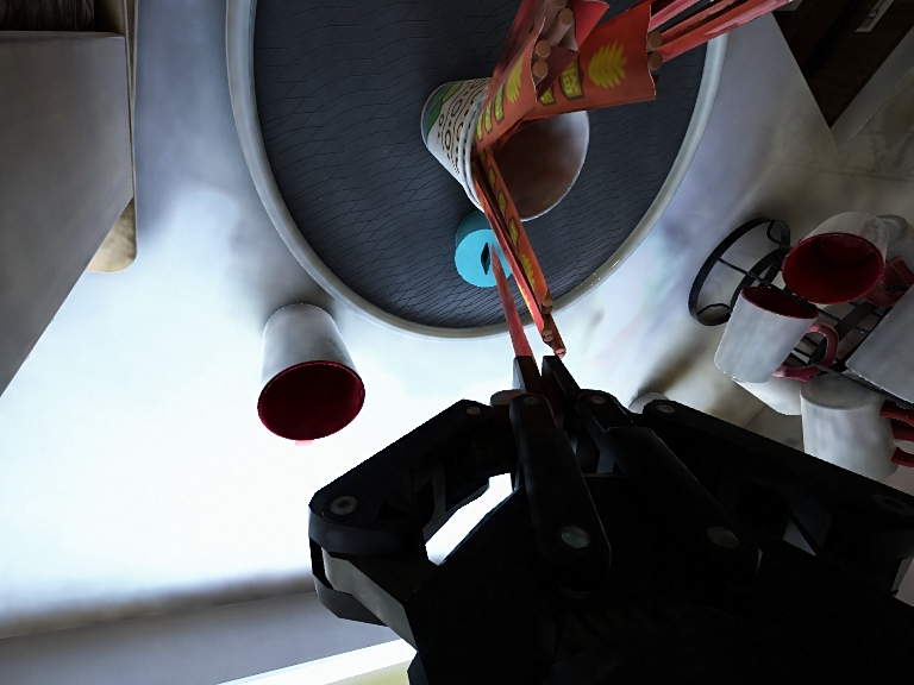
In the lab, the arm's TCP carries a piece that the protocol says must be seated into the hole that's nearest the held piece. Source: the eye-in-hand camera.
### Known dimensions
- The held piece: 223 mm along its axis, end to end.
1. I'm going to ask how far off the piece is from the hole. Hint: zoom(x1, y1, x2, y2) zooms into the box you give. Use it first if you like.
zoom(420, 210, 540, 330)
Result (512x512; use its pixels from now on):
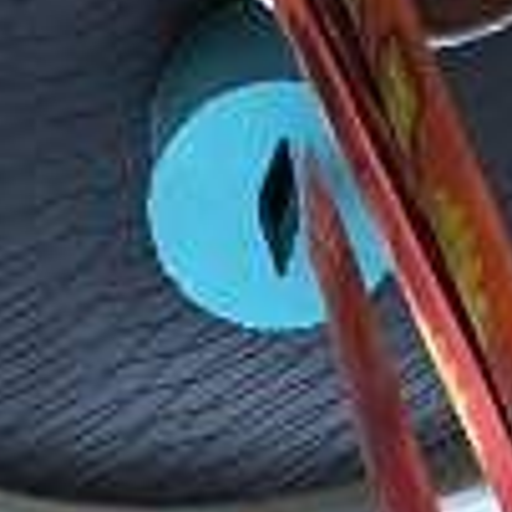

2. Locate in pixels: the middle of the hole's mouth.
(279, 209)

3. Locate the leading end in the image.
(306, 198)

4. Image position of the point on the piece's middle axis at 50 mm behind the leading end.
(331, 281)

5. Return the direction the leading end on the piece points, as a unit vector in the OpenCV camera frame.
[-0.01, -0.48, 0.88]

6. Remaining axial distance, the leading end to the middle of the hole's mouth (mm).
Can't tell exactly at this size: roughly 0 to 34 mm. A closer look would help.

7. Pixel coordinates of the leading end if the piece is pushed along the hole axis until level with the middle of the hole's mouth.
(304, 190)

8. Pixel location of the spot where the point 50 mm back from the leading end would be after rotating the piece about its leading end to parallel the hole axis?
(319, 296)

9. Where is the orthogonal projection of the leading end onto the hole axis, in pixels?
(279, 217)

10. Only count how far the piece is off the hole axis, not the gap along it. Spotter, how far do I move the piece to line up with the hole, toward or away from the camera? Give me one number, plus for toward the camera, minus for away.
-3.1 mm

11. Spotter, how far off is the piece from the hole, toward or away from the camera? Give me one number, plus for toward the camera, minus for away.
+3.1 mm

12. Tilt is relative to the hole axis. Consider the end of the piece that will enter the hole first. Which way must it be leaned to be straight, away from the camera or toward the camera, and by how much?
Toward the camera, 3°

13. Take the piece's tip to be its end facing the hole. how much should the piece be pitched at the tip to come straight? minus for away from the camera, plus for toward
+3°

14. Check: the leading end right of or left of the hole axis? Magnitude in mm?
right, 5.7 mm

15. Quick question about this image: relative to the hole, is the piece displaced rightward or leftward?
It's displaced rightward.
